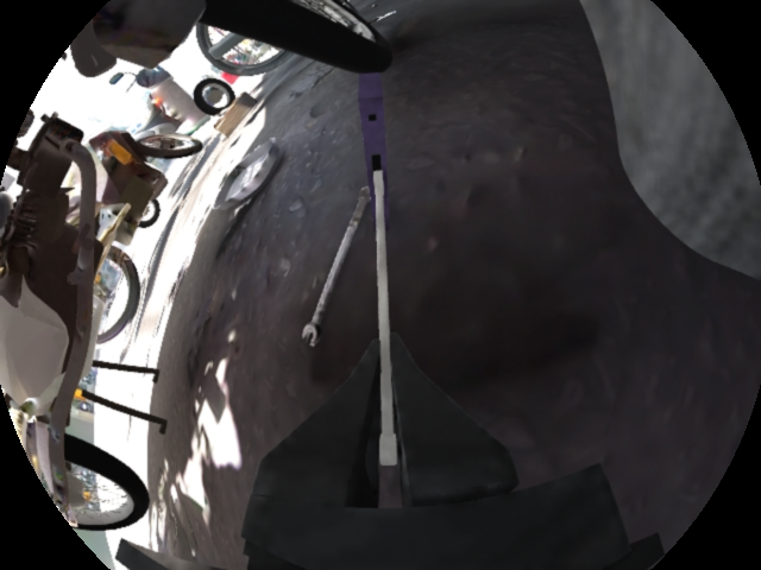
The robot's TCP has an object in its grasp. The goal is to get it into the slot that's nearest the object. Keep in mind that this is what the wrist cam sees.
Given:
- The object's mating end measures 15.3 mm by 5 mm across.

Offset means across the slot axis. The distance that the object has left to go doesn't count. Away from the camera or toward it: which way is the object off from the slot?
away
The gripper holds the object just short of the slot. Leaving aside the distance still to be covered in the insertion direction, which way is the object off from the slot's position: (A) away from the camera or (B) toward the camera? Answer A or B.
A
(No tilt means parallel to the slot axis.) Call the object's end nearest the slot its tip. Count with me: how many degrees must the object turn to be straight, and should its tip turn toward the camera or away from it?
2.1 degrees, toward the camera.
